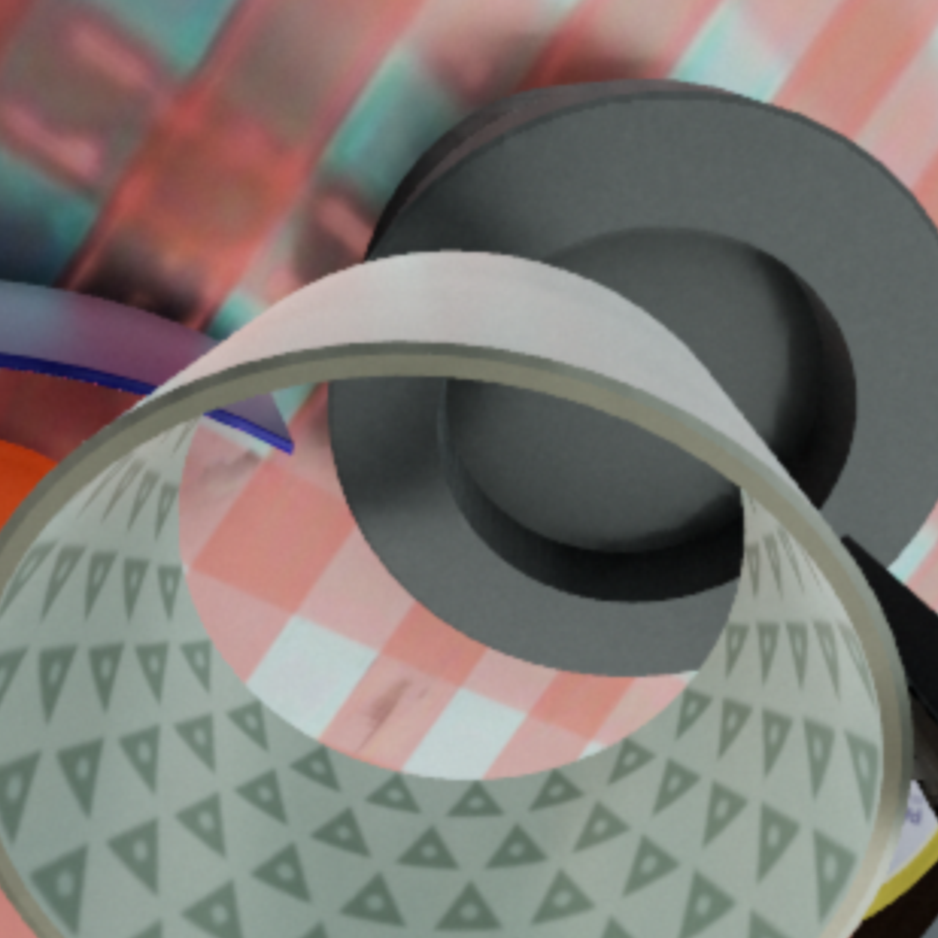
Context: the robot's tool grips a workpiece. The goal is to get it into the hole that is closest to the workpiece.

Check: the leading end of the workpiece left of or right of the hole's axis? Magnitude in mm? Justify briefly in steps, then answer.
Leading end at (459, 556), hole at (644, 435)
Gap along the axis ≈ 59.4 mm
Pushed straight in, it lands at (478, 385)
Its miss has a component of 158.9 px left
Scale that way ≈ 5.02 px/mm
Offset = 158.9 / 5.02 = 31.7 mm
Answer: left, 31.7 mm
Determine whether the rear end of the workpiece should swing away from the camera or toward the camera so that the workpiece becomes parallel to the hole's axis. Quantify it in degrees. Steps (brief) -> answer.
If it were straight, the workpiece would be seen about 35° from end-on
It's seen about 29° from end-on
Its rear end leans 35 - 29 = 6° toward the camera, so its leading end points away from the camera
Answer: away, 6°
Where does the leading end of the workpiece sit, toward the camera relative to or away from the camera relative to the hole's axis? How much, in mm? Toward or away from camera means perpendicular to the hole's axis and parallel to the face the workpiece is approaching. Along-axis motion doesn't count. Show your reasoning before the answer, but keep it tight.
Leading end at (459, 556), hole at (644, 435)
Gap along the axis ≈ 59.4 mm
Pushed straight in, it lands at (478, 385)
Its miss has a component of 69.1 px toward the camera
Scale that way ≈ 4.55 px/mm
Offset = 69.1 / 4.55 = 15.2 mm
Answer: toward, 15.2 mm
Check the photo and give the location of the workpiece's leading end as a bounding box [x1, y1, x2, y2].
[160, 251, 762, 792]
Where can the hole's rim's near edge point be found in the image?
(630, 228)
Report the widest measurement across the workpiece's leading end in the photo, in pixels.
605 px
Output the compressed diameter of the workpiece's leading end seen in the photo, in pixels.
536 px
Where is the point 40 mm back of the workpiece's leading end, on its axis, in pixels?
(430, 771)
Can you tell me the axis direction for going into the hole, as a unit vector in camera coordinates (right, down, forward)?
[0.03, -0.45, 0.89]
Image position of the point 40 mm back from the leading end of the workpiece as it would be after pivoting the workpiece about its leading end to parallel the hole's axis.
(431, 806)
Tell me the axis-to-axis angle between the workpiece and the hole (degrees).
6°
